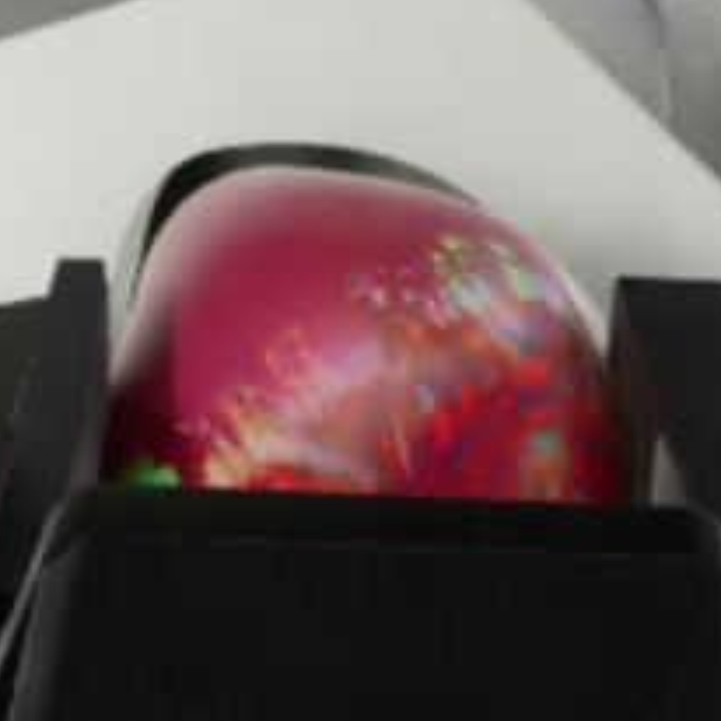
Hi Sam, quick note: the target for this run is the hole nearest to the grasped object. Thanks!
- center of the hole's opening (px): [325, 373]
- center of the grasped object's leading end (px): [360, 410]
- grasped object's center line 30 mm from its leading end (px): [359, 486]
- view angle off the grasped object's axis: 9.7°
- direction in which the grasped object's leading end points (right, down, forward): [-0.04, -0.11, 0.99]
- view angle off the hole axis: 10.3°
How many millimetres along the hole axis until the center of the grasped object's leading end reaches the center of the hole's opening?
Unclear from nearly end-on: roughly 11 to 33 mm. A side view would settle it.
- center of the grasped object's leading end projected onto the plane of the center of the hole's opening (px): [363, 360]
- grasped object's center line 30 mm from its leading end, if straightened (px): [354, 497]
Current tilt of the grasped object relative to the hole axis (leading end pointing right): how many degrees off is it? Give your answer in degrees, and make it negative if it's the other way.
-0.6
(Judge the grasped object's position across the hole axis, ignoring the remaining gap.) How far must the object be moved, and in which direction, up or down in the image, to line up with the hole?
1.1 mm down
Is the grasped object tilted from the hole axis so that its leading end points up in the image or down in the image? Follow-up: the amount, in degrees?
down, 1.4°
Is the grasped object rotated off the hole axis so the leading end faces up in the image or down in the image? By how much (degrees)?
down, 1.4°
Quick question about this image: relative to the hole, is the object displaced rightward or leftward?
It's displaced rightward.
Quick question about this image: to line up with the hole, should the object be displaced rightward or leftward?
It should be displaced leftward.
